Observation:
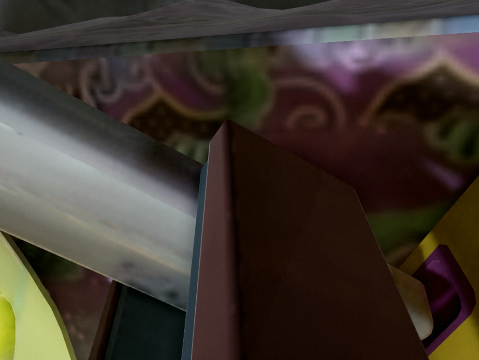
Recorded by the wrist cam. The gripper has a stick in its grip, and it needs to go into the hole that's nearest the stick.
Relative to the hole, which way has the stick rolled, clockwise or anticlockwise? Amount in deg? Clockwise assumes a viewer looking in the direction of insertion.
9 deg clockwise
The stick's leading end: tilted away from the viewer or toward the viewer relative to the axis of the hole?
away
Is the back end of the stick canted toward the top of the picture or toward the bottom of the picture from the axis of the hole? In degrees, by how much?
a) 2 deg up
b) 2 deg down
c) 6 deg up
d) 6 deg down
c
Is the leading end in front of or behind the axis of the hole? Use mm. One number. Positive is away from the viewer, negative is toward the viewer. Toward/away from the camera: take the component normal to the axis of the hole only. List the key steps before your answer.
Leading end at (390, 336), hole at (405, 327)
Gap along the axis ≈ 0.8 mm
Pushed straight in, it lands at (395, 338)
Its miss has a component of 7.8 px away from the viewer
Scale that way ≈ 4.26 px/mm
Offset = 7.8 / 4.26 = 1.8 mm
So: 1.8
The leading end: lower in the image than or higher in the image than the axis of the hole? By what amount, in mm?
2.1 mm lower
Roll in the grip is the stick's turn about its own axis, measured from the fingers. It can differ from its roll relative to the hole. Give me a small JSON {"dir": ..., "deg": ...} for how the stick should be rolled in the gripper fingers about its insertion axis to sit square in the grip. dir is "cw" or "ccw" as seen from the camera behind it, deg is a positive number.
{"dir": "ccw", "deg": 5}
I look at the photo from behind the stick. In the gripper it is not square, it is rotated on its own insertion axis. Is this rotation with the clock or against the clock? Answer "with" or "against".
with
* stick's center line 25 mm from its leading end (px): (255, 269)
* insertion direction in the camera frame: [0.89, 0.38, 0.25]
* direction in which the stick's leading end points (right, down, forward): [0.85, 0.47, 0.25]
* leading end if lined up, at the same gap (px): (401, 325)
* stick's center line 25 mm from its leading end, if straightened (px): (246, 286)
